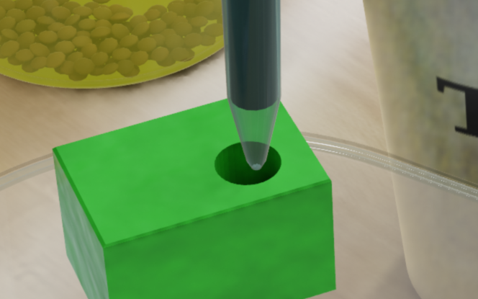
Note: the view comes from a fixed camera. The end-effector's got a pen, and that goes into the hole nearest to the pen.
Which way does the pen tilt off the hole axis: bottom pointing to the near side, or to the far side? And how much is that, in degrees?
1 degree to the near side

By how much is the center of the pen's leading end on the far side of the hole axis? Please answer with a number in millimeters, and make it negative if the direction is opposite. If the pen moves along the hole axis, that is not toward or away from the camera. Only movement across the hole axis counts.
-4.2

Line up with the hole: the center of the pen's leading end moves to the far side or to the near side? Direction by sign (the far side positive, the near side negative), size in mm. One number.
4.2

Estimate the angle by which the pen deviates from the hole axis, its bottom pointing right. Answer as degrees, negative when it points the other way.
-1

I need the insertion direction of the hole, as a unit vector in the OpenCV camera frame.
[0.08, 0.75, 0.66]

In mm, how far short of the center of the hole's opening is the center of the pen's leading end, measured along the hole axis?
2.4 mm

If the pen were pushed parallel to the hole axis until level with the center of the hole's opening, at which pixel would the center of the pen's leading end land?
[257, 176]
